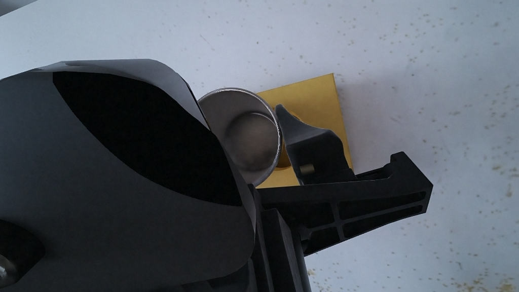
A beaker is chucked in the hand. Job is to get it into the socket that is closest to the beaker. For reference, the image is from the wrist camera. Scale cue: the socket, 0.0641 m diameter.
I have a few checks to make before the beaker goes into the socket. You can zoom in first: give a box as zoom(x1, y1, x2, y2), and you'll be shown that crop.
zoom(170, 70, 330, 230)
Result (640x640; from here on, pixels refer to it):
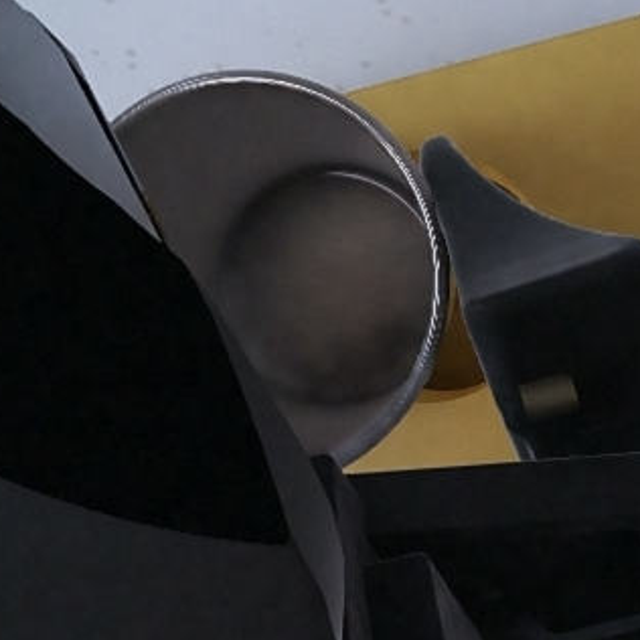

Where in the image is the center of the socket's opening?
[421, 276]

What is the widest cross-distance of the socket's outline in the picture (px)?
254 px

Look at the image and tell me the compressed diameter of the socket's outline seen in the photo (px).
249 px

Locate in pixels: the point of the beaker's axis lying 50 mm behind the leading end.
[283, 283]

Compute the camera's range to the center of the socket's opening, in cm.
21.4 cm

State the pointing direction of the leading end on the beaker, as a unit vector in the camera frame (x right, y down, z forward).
[0.17, -0.02, 0.98]

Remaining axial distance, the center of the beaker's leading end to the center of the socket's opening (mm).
Hard to tell when looking along the axis: roughly 0 to 20 mm. A look from the side would help.

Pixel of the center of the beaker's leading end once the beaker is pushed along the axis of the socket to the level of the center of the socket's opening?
[336, 284]

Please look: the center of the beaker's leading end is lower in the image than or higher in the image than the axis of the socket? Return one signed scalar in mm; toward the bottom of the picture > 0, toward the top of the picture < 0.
2.0

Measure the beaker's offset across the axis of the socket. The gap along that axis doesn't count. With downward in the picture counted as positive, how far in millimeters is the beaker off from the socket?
+2.0 mm

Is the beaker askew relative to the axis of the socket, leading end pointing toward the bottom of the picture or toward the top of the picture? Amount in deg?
Up, 1.2 degrees

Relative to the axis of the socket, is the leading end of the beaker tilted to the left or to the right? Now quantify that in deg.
Left, 3.9 degrees

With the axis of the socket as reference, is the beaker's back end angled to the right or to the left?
Right
